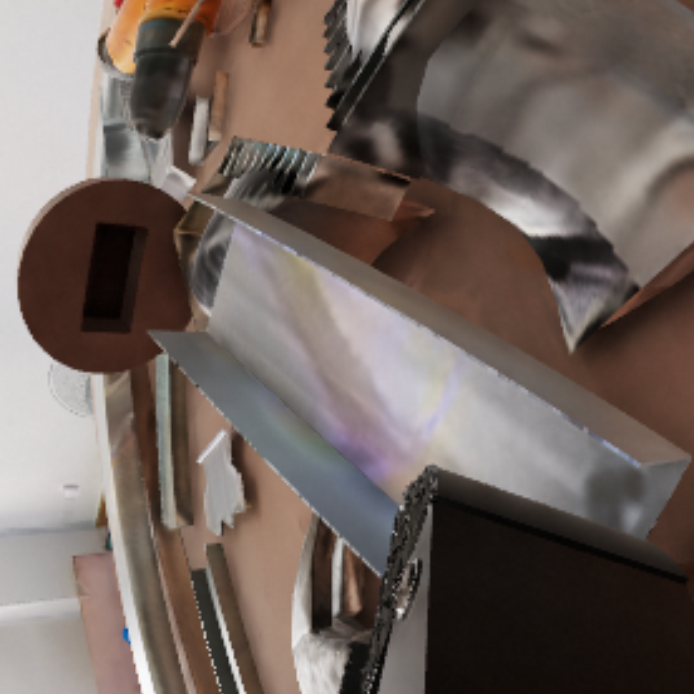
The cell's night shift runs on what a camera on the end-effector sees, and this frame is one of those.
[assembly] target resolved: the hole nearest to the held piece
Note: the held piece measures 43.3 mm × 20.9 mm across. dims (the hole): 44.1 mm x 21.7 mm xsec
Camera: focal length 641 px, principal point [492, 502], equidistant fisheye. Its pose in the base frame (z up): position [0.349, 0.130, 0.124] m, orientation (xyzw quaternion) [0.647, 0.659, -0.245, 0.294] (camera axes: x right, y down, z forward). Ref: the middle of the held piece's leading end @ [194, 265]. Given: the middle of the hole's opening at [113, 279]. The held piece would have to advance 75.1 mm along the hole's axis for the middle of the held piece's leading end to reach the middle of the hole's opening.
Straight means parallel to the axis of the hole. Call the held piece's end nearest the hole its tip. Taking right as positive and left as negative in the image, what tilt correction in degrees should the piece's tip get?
5°
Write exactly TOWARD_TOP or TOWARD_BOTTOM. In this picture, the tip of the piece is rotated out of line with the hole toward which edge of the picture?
TOWARD_TOP
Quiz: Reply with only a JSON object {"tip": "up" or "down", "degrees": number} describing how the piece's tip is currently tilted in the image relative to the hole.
{"tip": "up", "degrees": 9}
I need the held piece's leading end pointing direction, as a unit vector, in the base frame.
[-0.52, -0.84, 0.14]
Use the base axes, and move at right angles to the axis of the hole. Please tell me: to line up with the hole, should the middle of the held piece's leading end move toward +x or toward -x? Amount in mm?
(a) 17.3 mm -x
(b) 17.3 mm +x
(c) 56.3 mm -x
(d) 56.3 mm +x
b
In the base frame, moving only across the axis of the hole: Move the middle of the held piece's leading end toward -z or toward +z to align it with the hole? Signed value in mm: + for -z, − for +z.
-10.0
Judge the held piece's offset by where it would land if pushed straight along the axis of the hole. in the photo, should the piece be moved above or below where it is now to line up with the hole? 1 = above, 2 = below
2
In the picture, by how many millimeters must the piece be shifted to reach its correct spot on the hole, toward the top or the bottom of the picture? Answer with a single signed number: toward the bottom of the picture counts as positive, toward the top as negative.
+13.8 mm
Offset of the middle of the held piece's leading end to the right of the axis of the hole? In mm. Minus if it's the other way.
16.8
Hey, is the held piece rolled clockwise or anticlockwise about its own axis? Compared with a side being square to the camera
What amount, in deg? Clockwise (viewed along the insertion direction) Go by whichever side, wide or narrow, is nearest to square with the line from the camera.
27° anticlockwise
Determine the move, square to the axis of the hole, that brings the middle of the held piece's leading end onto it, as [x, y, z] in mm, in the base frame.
[17.3, -8.4, 10.0]
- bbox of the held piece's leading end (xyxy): [147, 189, 244, 334]
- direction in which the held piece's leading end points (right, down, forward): [-0.70, -0.55, 0.46]
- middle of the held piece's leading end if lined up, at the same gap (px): [151, 325]
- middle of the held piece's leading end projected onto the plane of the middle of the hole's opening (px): [145, 234]
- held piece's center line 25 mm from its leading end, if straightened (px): [219, 281]
